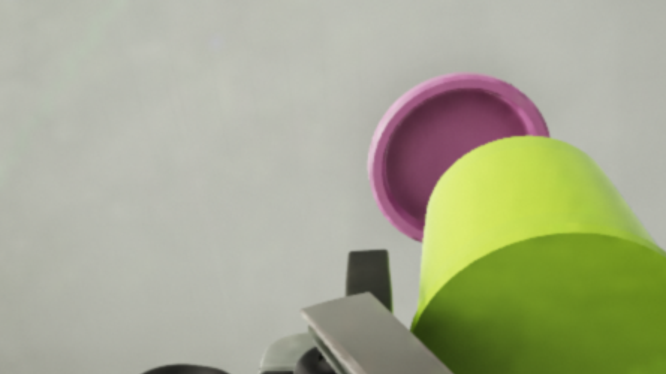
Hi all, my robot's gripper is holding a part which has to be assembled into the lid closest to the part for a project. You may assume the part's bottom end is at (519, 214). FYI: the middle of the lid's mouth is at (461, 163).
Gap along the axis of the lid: 66.1 mm
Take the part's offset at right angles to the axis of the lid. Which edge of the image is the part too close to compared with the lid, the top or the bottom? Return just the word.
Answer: top
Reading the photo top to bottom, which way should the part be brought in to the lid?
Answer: Toward the bottom
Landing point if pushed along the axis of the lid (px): (456, 138)
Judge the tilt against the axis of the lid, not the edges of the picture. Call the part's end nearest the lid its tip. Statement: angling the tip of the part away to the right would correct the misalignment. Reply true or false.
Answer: false
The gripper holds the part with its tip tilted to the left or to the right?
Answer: The tip is tilted to the right.
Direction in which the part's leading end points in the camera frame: [-0.06, -0.40, 0.91]
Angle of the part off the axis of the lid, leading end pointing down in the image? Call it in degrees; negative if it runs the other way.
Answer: -10.3
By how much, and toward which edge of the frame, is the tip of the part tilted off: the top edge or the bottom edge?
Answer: 10.3° toward the top edge
